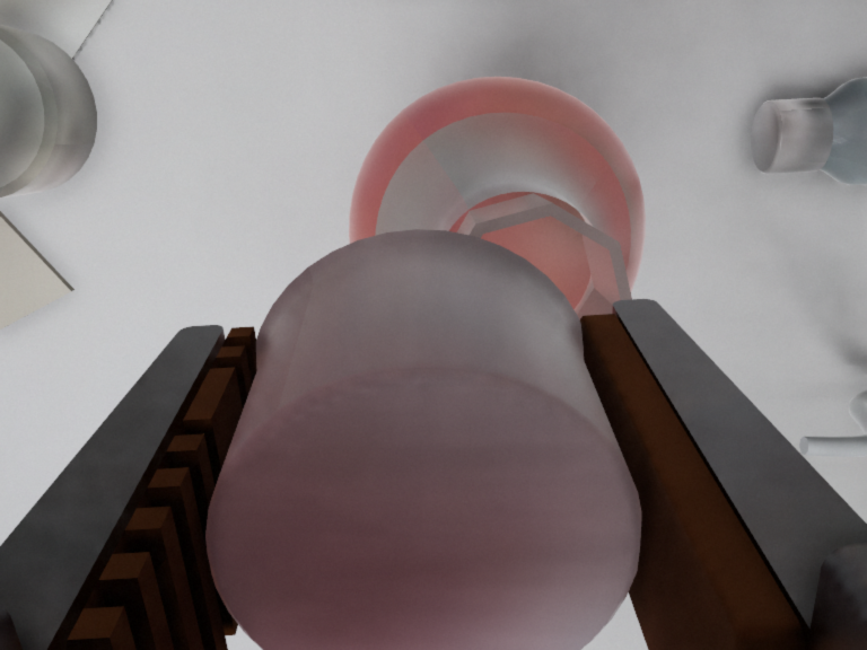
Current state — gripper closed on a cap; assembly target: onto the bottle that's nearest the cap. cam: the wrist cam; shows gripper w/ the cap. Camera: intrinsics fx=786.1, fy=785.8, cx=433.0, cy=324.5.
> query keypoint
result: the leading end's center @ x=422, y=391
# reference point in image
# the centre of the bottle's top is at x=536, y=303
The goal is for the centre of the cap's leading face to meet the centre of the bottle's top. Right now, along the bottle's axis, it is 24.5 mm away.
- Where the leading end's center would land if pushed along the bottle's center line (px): x=425, y=330
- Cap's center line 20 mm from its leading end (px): x=425, y=539
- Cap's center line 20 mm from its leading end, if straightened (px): x=417, y=482
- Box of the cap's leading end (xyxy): [251, 229, 592, 525]
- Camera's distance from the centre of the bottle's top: 9.7 cm
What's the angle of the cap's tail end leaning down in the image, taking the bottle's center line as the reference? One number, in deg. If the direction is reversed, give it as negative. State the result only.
13
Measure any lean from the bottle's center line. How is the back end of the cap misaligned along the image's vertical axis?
Tilted down
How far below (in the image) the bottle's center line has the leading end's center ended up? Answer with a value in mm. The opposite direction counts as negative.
3
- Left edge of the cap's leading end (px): x=250, y=393
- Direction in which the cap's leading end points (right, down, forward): [-0.02, -0.44, 0.90]
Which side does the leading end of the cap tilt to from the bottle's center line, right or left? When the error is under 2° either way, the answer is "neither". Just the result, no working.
neither
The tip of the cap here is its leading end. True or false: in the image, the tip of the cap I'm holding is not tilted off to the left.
False
